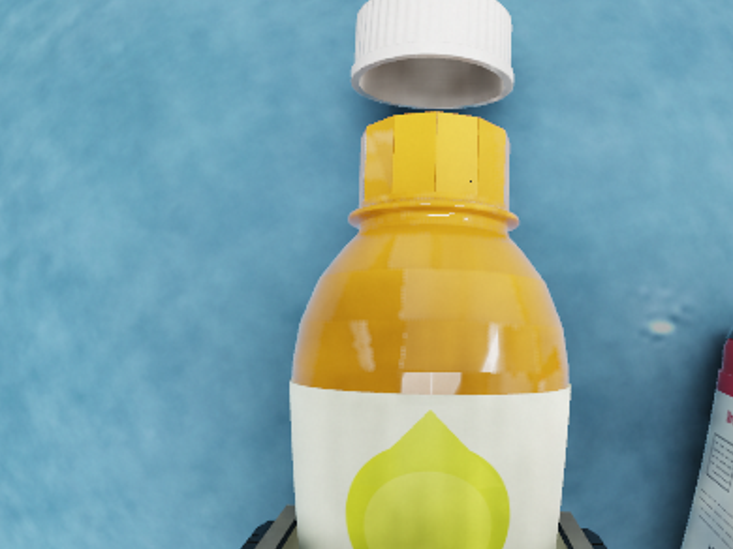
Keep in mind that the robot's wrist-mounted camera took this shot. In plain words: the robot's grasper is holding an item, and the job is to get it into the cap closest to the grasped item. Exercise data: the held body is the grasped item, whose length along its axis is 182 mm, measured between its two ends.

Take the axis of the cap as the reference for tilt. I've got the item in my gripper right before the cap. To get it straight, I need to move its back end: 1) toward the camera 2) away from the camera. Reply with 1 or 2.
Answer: 2
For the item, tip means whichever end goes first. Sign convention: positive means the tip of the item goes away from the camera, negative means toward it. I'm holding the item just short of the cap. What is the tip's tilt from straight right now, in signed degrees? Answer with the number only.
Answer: 4
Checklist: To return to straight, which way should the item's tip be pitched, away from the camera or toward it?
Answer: The tip should be pitched 4° toward the camera.
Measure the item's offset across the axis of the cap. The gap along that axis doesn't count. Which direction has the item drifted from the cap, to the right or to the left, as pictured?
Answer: It has drifted to the right.
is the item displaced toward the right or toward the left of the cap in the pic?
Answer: toward the right
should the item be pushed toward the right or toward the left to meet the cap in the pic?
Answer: toward the left
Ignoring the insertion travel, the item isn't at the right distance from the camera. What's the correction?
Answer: Move it farther from the camera.
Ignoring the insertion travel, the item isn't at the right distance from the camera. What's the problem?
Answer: It's too close to the camera.
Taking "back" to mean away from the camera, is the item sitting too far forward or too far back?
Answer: too far forward
